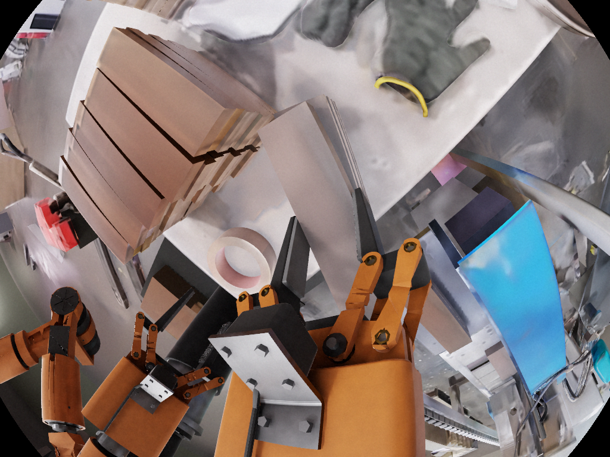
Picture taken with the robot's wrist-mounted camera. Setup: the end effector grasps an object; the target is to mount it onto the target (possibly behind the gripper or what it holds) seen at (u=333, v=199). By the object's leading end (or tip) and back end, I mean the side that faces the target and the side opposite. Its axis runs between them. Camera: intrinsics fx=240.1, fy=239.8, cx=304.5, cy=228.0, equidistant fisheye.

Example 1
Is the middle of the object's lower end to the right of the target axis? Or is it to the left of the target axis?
Right
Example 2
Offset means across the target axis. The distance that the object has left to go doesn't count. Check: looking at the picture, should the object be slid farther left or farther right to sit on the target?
Farther left
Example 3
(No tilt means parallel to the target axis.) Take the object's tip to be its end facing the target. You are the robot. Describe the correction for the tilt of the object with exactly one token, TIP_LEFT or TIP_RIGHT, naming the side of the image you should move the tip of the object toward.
TIP_LEFT
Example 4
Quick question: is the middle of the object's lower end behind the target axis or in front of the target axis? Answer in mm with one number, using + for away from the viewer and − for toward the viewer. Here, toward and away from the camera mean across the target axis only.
6
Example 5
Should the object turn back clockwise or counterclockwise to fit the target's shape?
clockwise
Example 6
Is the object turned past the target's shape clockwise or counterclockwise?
counterclockwise
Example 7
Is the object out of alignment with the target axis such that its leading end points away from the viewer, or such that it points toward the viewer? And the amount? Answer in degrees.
Away, 7.6°
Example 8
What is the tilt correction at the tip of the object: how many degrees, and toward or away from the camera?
7.6° toward the camera
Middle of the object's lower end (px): (334, 217)
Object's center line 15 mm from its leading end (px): (330, 221)
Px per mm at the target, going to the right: 1.2
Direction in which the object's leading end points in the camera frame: [0.35, -0.25, 0.90]
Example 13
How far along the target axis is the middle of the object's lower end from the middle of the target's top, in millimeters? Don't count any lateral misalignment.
Hard to tell from this far: about 11 to 33 mm. A closer look would help.
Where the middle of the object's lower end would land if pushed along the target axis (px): (337, 207)
